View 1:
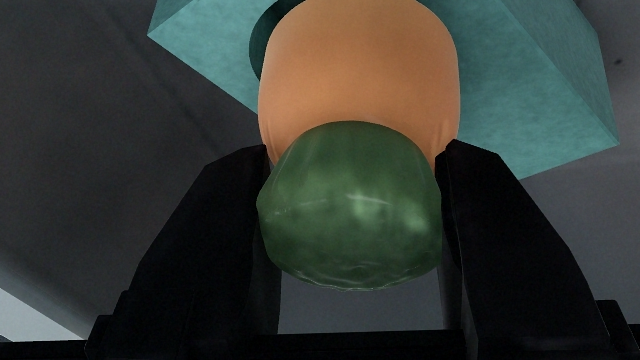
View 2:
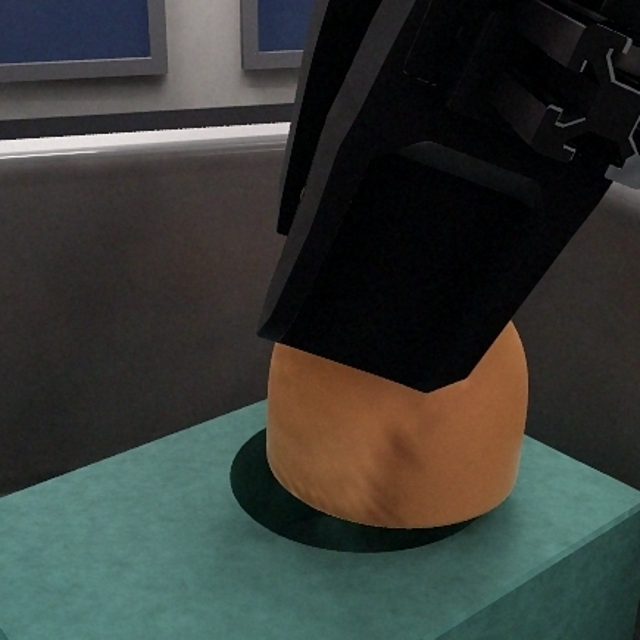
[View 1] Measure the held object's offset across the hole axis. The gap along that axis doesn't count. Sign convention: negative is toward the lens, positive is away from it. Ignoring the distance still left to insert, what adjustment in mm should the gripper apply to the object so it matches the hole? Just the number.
4
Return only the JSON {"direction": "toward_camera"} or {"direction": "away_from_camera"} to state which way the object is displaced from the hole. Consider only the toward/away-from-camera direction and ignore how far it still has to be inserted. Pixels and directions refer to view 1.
{"direction": "toward_camera"}
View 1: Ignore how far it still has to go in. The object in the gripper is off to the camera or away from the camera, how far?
To the camera, 4 mm.
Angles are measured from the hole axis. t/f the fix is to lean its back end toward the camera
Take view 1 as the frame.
false
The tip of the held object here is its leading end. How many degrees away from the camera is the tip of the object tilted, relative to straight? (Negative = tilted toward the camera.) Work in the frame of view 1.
3°
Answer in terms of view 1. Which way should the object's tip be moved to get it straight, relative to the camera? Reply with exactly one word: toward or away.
toward
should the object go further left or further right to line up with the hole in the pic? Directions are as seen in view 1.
further left
